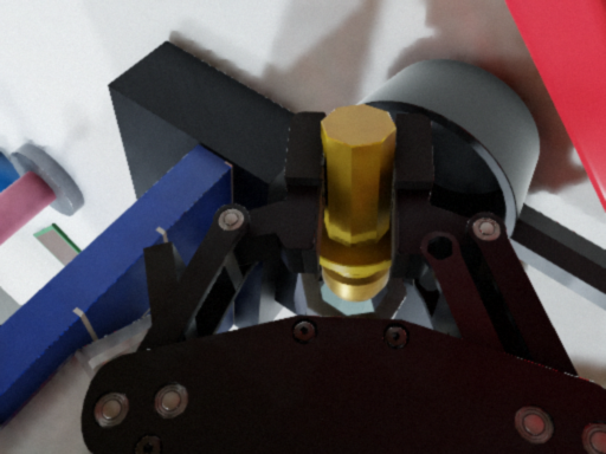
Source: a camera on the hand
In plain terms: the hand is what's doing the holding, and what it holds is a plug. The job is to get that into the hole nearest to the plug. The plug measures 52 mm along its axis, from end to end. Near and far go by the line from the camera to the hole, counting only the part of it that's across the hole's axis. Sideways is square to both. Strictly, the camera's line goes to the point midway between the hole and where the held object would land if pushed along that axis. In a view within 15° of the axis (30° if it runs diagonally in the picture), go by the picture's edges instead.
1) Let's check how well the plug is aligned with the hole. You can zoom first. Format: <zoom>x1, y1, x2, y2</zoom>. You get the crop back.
<zoom>190, 50, 540, 400</zoom>
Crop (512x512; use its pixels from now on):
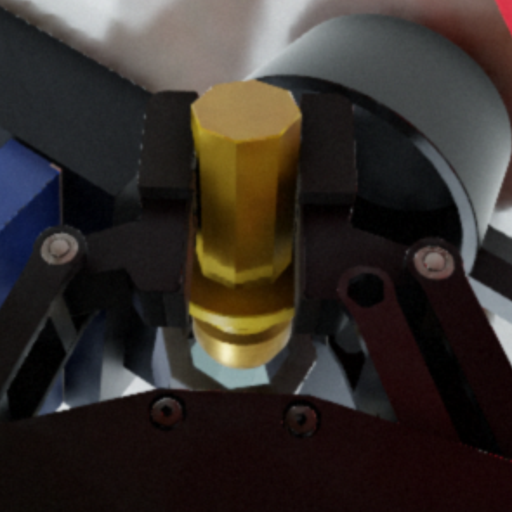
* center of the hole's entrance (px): (238, 338)
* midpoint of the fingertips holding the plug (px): (248, 139)
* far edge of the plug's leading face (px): (254, 309)
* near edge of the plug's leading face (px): (228, 370)
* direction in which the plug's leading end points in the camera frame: [0.05, 0.71, 0.70]
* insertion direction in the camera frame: [-0.09, 0.54, 0.84]
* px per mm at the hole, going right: 5.2
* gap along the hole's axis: 3.6 mm
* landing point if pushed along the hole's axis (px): (238, 347)
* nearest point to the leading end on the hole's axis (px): (242, 329)

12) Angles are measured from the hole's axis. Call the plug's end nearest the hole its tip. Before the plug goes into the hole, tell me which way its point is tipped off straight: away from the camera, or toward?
Toward

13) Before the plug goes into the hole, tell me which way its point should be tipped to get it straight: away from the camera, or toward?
Away

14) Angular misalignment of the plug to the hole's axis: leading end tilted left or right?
right

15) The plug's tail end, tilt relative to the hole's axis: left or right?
left

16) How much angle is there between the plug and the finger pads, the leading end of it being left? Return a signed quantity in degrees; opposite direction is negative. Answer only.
0

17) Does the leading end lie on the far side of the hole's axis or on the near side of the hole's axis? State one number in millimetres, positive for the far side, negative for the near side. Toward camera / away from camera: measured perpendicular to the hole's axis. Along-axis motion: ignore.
-2.0

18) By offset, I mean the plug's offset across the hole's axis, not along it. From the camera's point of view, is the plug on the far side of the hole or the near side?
The near side
